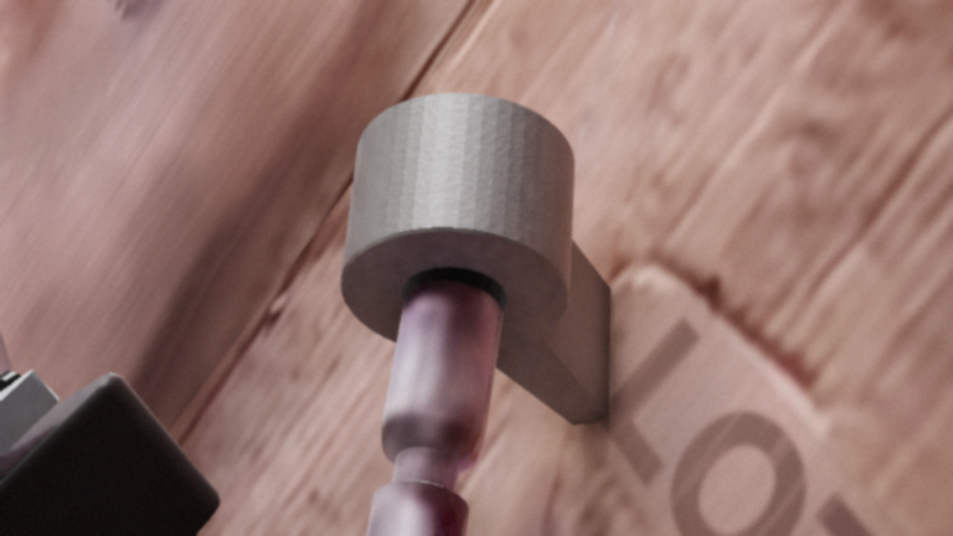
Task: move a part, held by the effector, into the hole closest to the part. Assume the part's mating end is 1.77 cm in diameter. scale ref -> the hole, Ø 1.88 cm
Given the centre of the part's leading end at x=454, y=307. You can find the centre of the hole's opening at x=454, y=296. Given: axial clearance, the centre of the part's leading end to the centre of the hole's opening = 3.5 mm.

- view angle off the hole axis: 57°
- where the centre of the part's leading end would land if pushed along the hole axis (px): x=455, y=291
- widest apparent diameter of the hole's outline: 105 px
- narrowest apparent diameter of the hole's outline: 57 px
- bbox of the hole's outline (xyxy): [402, 267, 506, 324]
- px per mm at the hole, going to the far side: 3.1
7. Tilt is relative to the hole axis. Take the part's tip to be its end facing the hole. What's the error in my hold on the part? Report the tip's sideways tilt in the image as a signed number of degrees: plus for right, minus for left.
4°
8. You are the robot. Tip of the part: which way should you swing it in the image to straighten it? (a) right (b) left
b
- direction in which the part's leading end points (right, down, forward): [0.13, -0.81, 0.57]
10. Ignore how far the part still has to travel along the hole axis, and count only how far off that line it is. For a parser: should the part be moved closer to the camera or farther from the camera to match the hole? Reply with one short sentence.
It should be moved farther from the camera.
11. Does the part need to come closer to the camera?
No.
